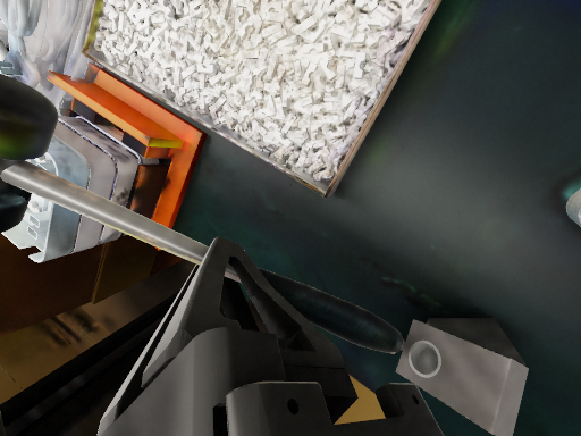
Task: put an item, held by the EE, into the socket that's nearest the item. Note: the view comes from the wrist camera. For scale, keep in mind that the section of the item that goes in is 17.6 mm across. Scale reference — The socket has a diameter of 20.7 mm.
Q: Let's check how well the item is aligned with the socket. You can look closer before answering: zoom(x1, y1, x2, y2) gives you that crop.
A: zoom(330, 240, 470, 380)
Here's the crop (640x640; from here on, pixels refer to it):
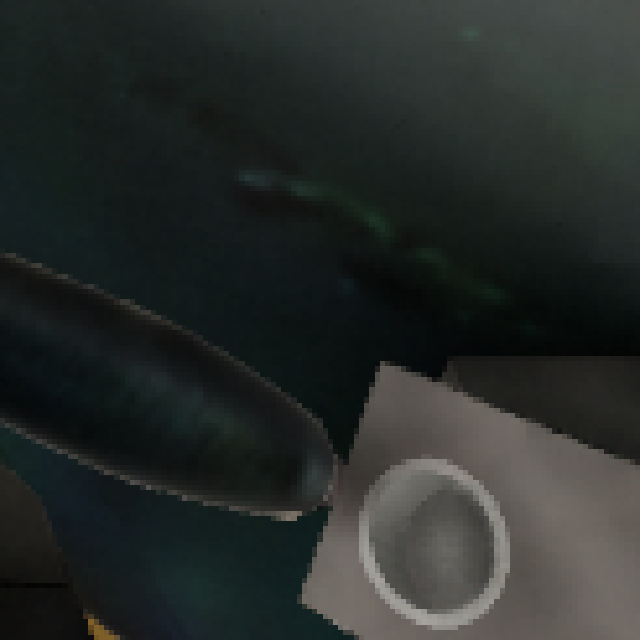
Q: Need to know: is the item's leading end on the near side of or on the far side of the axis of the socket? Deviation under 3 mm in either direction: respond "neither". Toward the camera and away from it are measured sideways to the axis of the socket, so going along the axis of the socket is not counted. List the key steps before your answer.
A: Leading end at (322, 477), socket at (430, 540)
Gap along the axis ≈ 10.6 mm
Pushed straight in, it lands at (359, 493)
Its miss has a component of 81.2 px to the far side
Scale that way ≈ 6.03 px/mm
Offset = 81.2 / 6.03 = 13.5 mm
=> far side
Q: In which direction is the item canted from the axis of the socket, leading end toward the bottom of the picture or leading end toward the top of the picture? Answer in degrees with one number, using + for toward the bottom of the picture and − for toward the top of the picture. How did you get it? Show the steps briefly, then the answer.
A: Leading end at (322, 477)
50 mm back along its center line: (123, 388)
If it were straight, that would be at (125, 392)
The difference has a component of 2.7 px toward the top of the picture
At about 6.94 px/mm, that's 2.7 / 6.94 = 0.4 mm
Its rear end leans asin(0.4 / 50) = 0° that way
=> 0
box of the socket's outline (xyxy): [369, 470, 496, 613]
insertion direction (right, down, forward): [0.77, 0.46, 0.44]
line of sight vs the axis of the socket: 30°
